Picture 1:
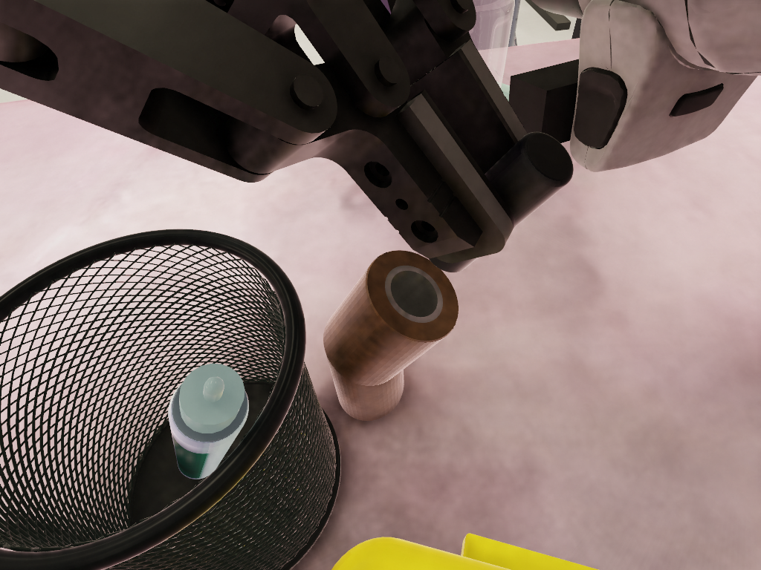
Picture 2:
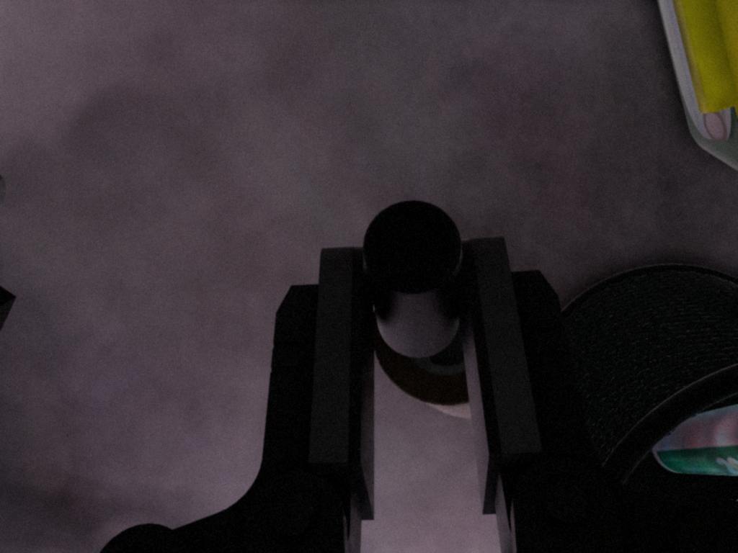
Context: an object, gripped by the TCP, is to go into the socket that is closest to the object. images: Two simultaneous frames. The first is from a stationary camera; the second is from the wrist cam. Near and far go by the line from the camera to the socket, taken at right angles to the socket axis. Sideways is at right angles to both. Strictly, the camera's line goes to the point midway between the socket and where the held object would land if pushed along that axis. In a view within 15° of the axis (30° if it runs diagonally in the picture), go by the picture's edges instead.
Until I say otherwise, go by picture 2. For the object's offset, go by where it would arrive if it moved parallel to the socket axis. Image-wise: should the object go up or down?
Up

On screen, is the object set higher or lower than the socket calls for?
lower

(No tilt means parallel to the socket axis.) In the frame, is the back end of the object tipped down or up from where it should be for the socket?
up

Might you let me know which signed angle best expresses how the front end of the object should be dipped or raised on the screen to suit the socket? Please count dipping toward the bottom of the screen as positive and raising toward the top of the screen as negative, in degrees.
-2°

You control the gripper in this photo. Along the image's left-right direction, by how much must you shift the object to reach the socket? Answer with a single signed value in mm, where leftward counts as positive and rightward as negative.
-2.4 mm

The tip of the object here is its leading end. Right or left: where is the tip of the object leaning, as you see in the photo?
left

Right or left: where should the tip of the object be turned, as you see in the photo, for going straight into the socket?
right

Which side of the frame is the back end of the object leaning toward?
Right
